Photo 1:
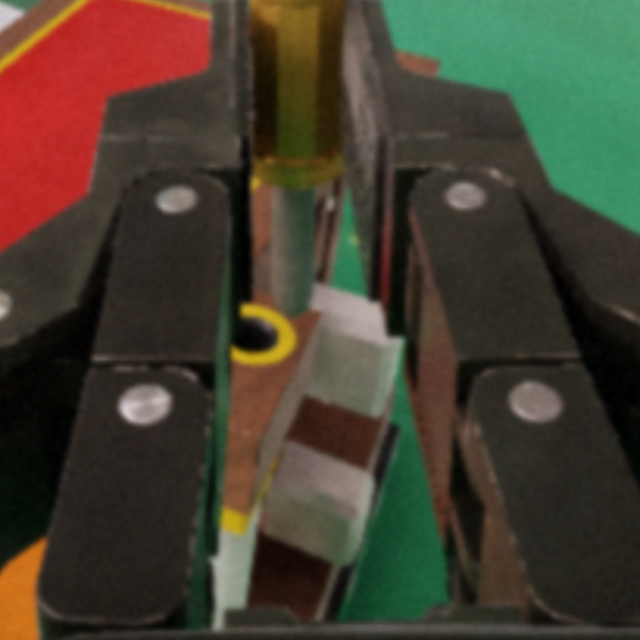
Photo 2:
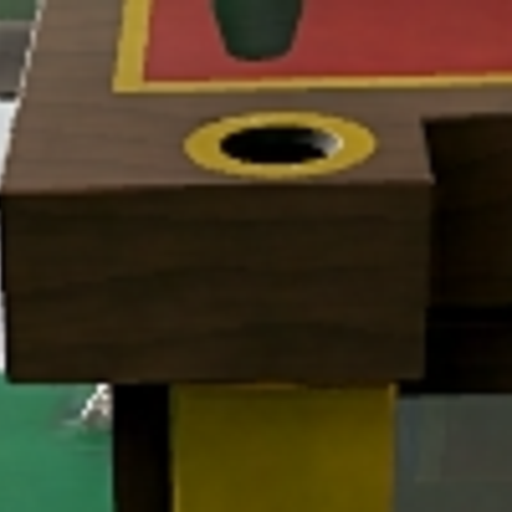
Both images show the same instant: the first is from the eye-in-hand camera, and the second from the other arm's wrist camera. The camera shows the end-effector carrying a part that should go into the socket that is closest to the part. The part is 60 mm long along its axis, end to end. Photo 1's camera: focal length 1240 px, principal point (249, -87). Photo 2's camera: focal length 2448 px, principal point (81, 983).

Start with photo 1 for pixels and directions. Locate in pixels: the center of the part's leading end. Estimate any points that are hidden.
(292, 309)
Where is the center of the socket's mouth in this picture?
(251, 333)
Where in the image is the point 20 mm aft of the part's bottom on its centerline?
(293, 187)
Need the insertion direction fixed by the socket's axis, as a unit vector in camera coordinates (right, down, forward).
[-0.12, 0.93, 0.35]
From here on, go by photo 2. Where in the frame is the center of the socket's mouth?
(279, 144)
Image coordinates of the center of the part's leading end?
(258, 56)
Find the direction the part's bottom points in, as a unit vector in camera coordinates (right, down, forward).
[0.05, 0.86, 0.51]
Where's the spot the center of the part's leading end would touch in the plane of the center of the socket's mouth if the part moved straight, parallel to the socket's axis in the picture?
(258, 173)
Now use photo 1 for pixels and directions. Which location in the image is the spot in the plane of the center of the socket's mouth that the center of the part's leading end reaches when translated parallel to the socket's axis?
(285, 352)
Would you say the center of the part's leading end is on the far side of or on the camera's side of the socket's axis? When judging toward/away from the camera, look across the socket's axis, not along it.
camera's side
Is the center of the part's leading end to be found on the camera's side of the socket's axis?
yes
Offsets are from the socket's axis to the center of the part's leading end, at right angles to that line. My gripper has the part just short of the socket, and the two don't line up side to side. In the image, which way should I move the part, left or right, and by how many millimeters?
Left, 5.3 mm
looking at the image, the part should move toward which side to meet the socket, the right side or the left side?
the left side
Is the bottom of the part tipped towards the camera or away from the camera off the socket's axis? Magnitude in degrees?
1° towards
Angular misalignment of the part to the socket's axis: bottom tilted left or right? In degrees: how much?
7° right
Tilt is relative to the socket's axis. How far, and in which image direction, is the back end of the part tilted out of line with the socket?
7° to the left
